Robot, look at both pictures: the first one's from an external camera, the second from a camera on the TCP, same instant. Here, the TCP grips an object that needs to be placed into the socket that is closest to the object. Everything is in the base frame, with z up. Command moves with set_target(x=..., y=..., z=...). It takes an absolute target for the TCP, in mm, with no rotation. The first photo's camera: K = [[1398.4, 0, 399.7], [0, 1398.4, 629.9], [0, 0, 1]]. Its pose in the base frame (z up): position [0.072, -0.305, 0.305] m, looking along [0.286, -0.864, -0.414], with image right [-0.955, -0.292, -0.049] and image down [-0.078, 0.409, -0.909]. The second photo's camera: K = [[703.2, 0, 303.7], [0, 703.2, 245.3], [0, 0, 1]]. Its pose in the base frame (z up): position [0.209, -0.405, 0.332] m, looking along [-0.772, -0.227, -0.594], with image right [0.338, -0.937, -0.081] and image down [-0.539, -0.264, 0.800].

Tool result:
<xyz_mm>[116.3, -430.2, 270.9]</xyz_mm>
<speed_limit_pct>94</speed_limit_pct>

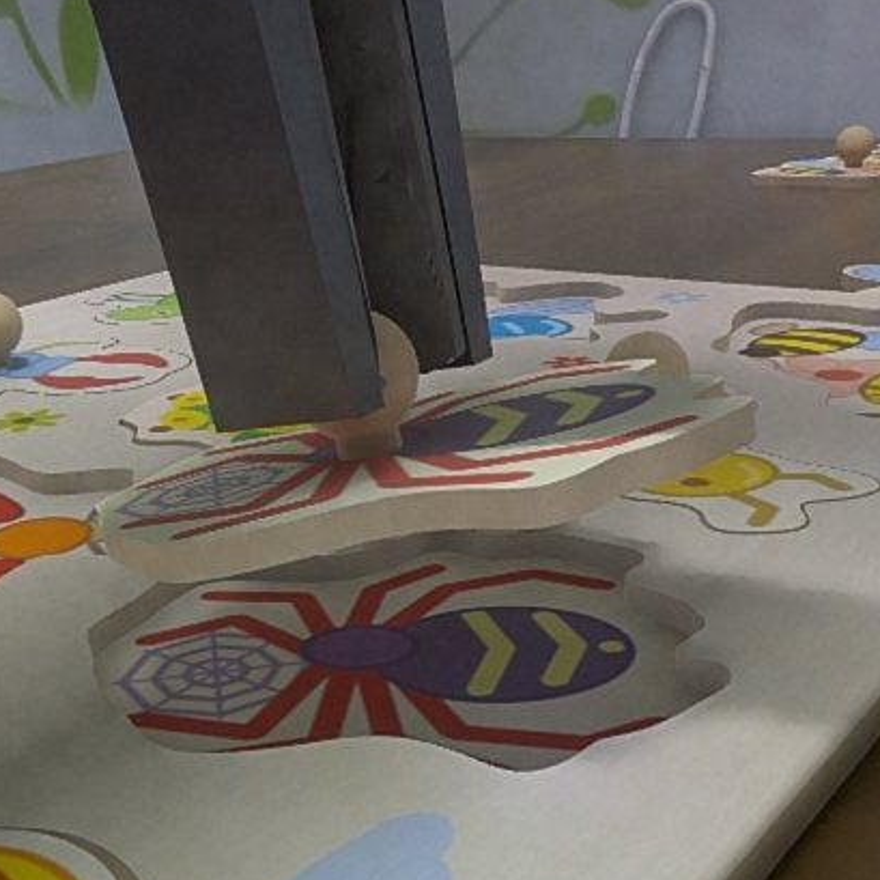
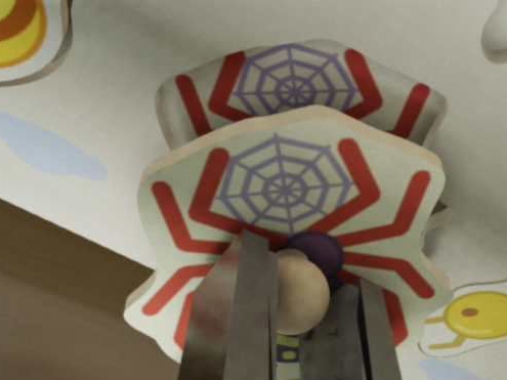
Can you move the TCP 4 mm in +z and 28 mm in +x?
set_target(x=144.3, y=-430.2, z=274.9)
